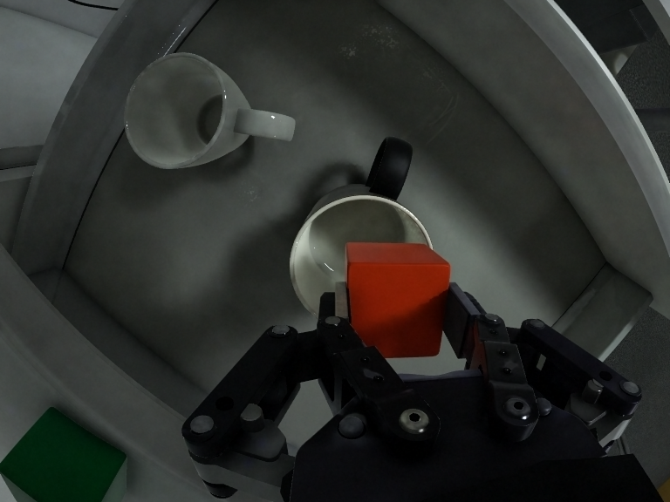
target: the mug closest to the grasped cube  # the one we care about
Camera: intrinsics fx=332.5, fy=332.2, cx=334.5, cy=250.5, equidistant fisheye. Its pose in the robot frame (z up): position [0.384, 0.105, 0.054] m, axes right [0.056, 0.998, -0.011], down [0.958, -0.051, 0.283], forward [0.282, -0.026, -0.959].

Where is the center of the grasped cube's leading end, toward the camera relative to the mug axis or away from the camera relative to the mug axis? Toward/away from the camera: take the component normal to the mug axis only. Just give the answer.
away
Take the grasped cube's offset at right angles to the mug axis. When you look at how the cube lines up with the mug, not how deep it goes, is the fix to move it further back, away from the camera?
No
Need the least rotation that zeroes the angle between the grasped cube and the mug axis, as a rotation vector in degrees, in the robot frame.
[1, 4, 0]
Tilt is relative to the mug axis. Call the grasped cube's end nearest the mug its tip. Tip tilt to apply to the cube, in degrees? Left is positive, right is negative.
-2°
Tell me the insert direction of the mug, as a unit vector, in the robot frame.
[0.00, 0.00, -1.00]
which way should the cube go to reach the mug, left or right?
left
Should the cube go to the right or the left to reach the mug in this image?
The left
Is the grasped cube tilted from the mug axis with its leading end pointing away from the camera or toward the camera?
away
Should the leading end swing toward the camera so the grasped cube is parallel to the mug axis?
yes
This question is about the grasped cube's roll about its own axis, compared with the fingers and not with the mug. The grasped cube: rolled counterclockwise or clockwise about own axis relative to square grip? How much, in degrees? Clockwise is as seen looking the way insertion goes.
0 degrees
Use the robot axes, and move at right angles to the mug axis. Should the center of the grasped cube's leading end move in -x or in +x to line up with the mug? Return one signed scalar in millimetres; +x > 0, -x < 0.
-8.3
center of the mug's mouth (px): (362, 269)
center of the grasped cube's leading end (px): (384, 282)
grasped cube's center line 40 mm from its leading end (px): (394, 306)
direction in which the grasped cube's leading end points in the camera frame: [0.00, -0.22, 0.98]
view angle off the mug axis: 20 degrees
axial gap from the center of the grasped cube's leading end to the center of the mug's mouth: 3.2 mm
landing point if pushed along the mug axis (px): (383, 280)
